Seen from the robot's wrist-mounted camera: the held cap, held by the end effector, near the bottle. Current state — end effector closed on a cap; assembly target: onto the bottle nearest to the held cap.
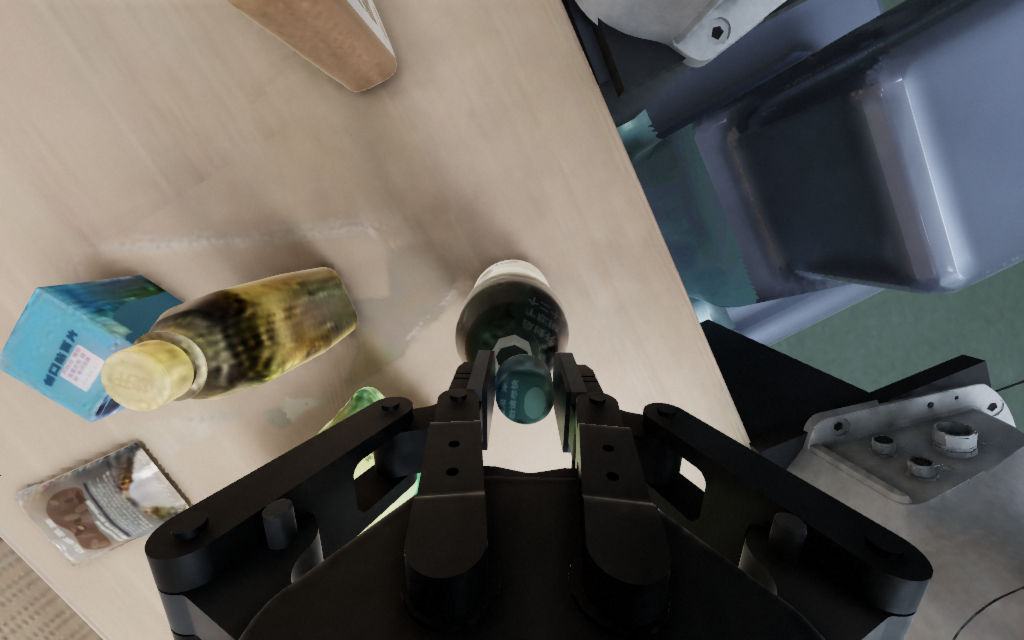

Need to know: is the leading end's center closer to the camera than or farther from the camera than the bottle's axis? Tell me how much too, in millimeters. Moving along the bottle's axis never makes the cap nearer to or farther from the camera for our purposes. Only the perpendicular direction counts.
Farther, 3.2 mm

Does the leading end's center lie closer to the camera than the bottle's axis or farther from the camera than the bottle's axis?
Farther

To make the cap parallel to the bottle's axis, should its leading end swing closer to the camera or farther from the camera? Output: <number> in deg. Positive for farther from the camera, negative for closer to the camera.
4
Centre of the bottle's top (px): [512, 362]
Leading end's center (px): [523, 380]
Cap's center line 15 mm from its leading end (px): [525, 398]
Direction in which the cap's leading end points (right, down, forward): [0.00, -0.30, 0.95]
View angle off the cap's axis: 27°
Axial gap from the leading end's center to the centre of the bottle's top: 13.9 mm
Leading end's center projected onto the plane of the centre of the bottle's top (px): [522, 368]
